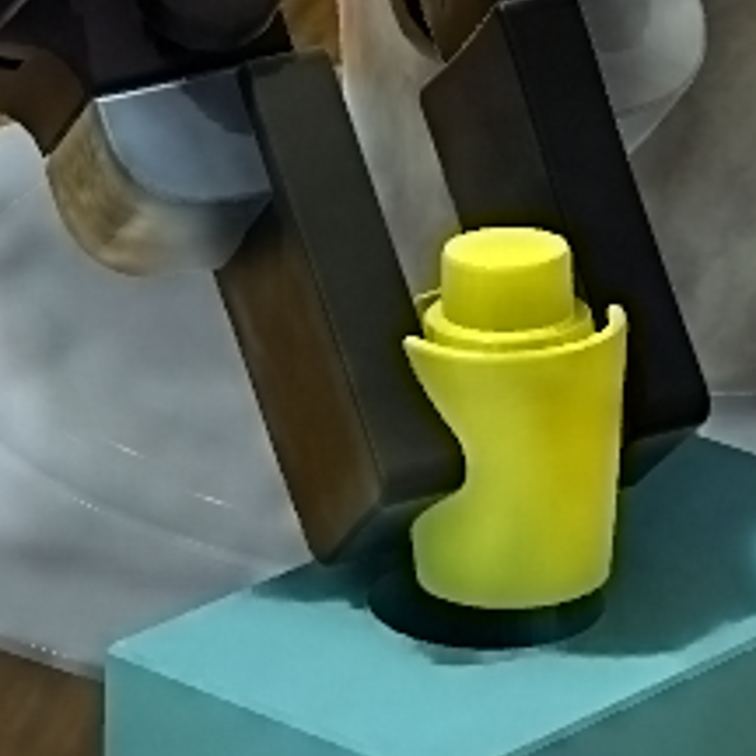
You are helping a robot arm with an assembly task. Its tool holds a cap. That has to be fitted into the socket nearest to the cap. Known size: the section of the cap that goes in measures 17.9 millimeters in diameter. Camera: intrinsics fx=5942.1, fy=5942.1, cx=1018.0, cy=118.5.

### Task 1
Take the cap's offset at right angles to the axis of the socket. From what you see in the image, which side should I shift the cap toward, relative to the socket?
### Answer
The left

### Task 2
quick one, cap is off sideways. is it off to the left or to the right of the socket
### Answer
to the right

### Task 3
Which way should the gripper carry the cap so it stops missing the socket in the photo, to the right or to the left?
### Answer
It should carry it to the left.

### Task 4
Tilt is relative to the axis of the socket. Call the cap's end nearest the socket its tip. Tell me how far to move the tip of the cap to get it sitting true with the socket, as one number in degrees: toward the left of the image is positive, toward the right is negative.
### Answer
3°

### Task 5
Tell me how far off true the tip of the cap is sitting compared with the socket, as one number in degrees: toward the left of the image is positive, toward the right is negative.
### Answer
-3°

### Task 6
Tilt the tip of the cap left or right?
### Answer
Left

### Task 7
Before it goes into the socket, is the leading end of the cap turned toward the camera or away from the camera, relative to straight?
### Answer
toward
